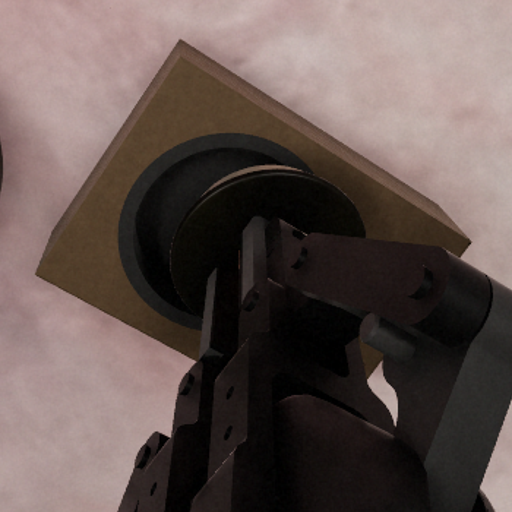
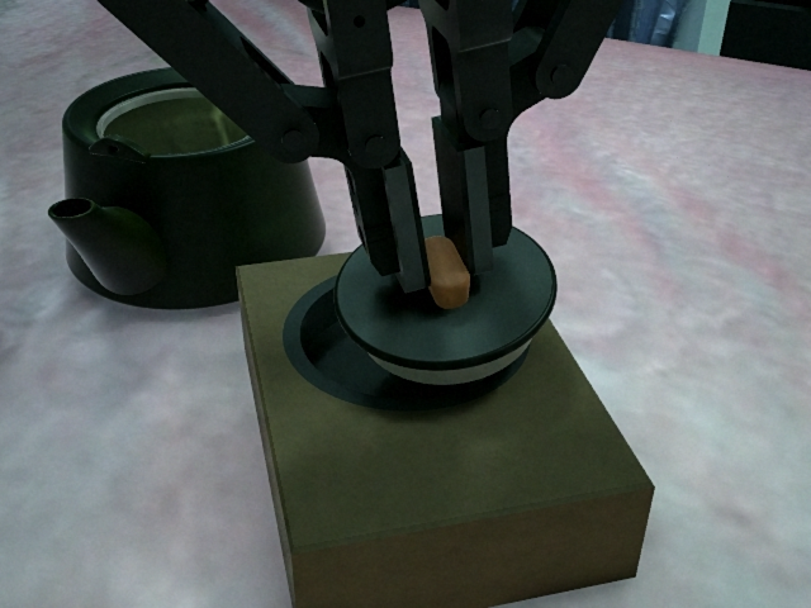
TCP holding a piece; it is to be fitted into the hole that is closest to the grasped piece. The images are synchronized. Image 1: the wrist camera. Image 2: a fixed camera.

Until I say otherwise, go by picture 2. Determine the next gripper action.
Tilt the piece's rear end 5 deg right and 9 deg away from the camera, pivoting on its leading end. Move the piece 11.2 mm left and 4.0 mm away from the camera. Then push it straight in.
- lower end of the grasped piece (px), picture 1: (263, 231)
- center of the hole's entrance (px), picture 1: (226, 235)
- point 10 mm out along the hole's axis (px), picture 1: (229, 250)
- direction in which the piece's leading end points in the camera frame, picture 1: [-0.12, -0.39, 0.91]
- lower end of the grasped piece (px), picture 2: (447, 318)
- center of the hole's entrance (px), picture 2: (406, 329)
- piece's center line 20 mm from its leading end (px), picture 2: (442, 264)
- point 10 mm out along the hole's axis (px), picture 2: (406, 300)
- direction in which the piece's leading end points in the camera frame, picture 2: [0.09, 0.72, 0.69]
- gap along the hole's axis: 6.8 mm
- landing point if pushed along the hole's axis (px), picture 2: (446, 338)
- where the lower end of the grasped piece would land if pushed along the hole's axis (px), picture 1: (261, 222)
